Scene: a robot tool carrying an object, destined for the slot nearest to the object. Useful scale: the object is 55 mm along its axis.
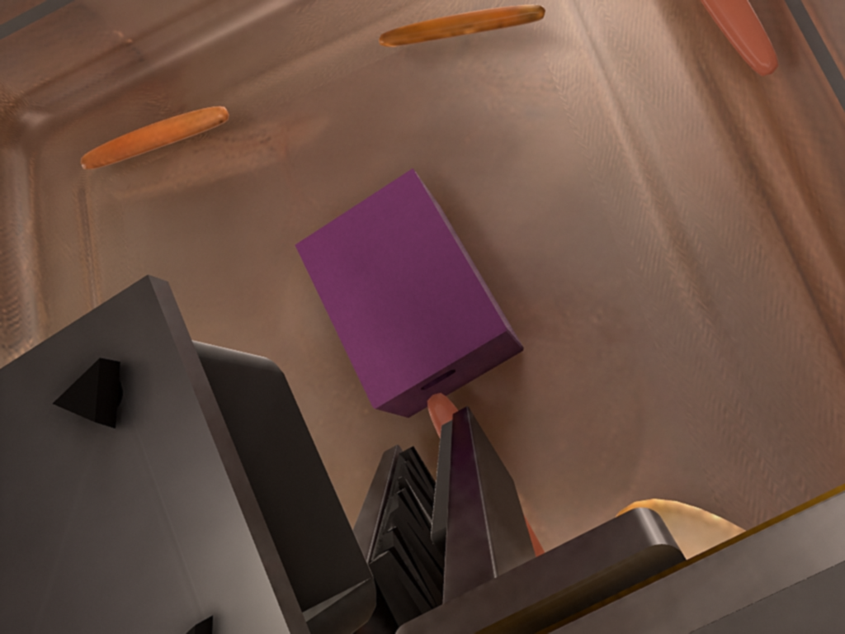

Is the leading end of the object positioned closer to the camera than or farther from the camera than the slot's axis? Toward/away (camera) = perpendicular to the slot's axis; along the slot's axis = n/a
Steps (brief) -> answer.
Leading end at [433, 394], slot at [438, 379]
Gap along the axis ≈ 1.6 mm
Pushed straight in, it lands at [429, 388]
Its miss has a component of 3.6 px farther from the camera
Scale that way ≈ 1.14 px/mm
Offset = 3.6 / 1.14 = 3.2 mm
Answer: farther

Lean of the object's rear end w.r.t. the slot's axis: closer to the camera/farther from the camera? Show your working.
If it were straight, the object would be seen about 76° from end-on
It's seen about 85° from end-on
Its rear end leans 85 - 76 = 9° farther from the camera, so its leading end points closer to the camera
Answer: farther
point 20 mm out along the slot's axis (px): [481, 462]
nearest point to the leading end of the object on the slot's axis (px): [441, 386]
